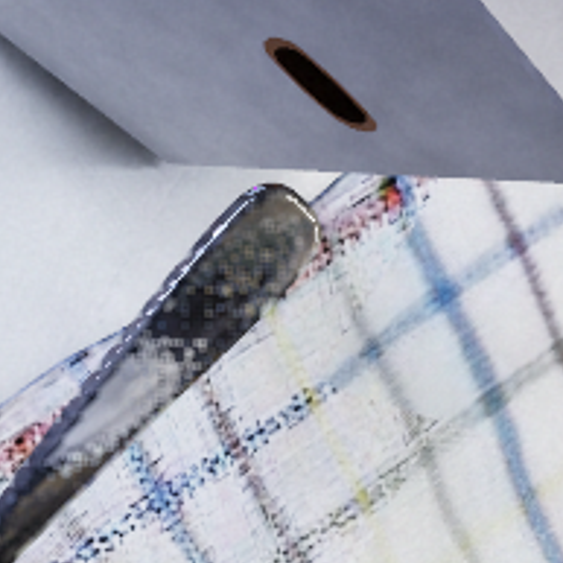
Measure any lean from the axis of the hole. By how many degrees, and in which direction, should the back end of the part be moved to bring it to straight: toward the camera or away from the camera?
4°, toward the camera
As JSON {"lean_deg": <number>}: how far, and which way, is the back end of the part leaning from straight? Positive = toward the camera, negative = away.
{"lean_deg": -4}
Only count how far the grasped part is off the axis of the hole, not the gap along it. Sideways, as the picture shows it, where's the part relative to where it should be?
Too far right
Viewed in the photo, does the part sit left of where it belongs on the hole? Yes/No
No
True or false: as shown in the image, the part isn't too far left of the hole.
True
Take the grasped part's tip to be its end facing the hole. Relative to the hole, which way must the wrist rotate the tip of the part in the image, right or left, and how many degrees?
Left, 10 degrees
